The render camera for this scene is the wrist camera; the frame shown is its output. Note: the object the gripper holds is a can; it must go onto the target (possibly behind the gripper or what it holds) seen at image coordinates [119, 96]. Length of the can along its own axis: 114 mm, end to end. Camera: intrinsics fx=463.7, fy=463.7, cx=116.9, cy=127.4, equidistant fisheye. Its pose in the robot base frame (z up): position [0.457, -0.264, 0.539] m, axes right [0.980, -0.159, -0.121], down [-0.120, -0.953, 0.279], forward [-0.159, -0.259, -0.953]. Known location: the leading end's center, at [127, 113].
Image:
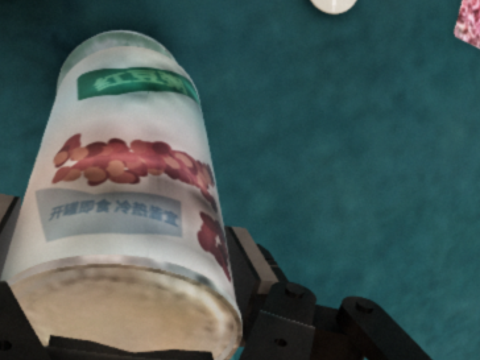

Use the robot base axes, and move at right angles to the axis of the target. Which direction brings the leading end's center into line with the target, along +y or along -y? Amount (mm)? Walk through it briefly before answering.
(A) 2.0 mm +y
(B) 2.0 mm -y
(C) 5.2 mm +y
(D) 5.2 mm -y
Move right ≈ -7.0 mm, along [0.99, -0.16, 0.00]
Move toward the bottom of the picture ≈ -0.9 mm, along [-0.16, -0.99, 0.00]
y: -7.0 × -0.16 + -0.9 × -0.99 = 2.0 mm
Answer: A

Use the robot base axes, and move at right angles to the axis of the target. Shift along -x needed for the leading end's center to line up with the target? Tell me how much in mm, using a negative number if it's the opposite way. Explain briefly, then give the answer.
Move right ≈ -7.0 mm, along [0.99, -0.16, 0.00]
Move toward the bottom of the picture ≈ -0.9 mm, along [-0.16, -0.99, 0.00]
x: -7.0 × 0.99 + -0.9 × -0.16 = -6.8 mm
Answer: +6.8

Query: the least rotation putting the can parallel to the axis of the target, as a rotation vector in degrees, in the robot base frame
[-17, -2, 0]

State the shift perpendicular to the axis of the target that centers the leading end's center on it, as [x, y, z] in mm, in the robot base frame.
[-6.8, 2.0, 0.0]

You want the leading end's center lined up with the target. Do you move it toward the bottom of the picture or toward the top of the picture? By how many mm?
0.9 mm up

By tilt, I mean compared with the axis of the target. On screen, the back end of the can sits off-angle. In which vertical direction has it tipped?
Down

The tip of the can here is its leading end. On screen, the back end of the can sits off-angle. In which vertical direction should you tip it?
Up
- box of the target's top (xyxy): [55, 31, 185, 158]
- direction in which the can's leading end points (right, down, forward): [0.04, -0.54, 0.84]

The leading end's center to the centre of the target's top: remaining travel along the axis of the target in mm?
Unclear when looking along the axis: roughly 25 to 50 mm. A side view would help.
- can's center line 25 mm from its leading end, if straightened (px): [121, 129]
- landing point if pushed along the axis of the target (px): [133, 99]
